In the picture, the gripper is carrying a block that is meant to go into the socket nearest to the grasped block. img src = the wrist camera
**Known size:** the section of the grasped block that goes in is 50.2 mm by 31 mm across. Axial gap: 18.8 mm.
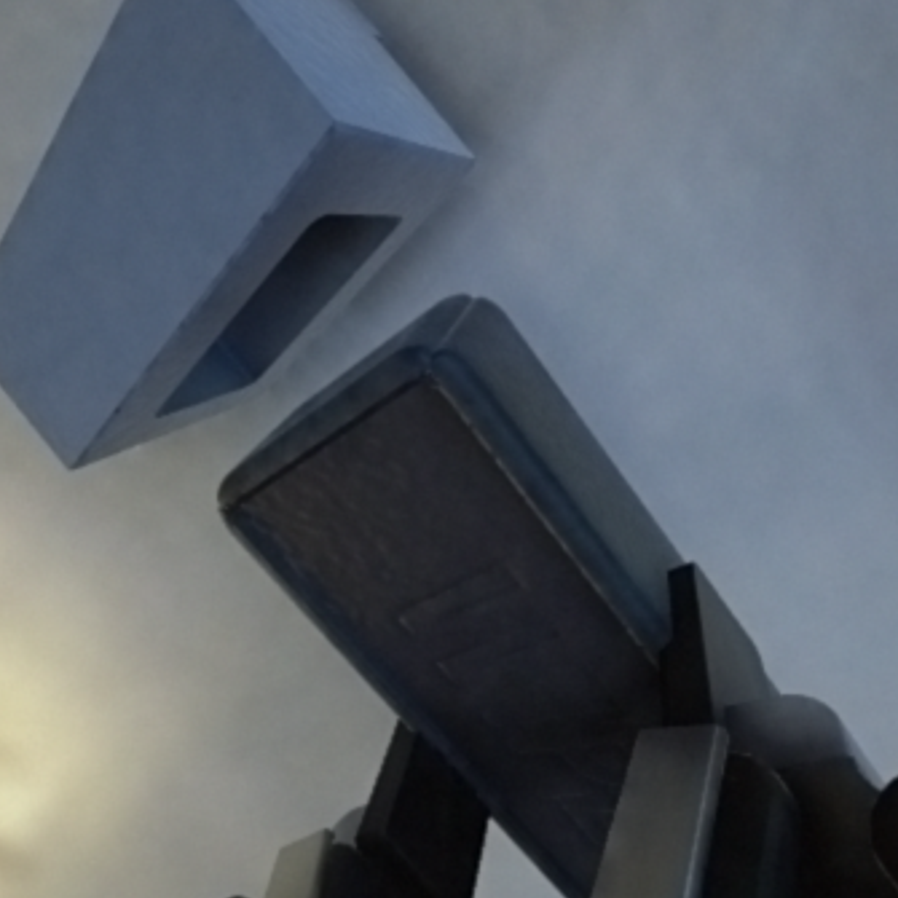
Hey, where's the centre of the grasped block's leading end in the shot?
[336, 384]
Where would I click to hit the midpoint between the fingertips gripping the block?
[572, 648]
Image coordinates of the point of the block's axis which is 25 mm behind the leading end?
[431, 502]
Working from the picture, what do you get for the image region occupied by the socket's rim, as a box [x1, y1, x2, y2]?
[148, 213, 407, 421]
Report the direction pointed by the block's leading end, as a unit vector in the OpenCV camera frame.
[-0.61, -0.76, -0.21]
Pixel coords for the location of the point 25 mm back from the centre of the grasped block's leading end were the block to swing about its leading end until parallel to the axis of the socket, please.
[436, 506]
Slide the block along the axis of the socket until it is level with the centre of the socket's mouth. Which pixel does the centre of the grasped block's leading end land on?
[261, 293]
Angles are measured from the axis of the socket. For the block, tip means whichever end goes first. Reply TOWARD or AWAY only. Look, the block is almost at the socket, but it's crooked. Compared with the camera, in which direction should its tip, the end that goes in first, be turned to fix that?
AWAY
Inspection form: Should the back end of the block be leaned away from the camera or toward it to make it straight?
The back end should be leaned 13.3° toward the camera.
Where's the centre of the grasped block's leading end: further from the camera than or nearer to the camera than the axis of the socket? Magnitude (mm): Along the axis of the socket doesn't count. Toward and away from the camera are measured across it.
15.8 mm nearer
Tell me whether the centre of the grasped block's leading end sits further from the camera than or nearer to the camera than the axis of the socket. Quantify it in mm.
15.8 mm nearer
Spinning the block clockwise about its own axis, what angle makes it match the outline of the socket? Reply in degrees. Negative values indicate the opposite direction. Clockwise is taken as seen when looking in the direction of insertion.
0.6
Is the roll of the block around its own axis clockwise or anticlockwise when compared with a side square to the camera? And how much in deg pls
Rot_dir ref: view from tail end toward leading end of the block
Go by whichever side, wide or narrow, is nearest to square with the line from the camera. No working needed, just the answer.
31.5° anticlockwise
